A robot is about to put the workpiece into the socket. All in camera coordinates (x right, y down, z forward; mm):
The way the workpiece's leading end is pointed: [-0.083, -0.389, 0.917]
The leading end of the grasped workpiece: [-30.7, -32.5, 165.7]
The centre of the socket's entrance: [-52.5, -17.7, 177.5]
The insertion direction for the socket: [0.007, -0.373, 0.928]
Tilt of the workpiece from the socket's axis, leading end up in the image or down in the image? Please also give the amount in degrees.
1° up
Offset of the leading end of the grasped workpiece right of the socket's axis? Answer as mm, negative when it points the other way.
21.8
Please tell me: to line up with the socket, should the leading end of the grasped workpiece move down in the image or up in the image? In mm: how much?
18.3 mm down
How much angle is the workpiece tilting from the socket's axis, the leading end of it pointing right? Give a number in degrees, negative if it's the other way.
-5
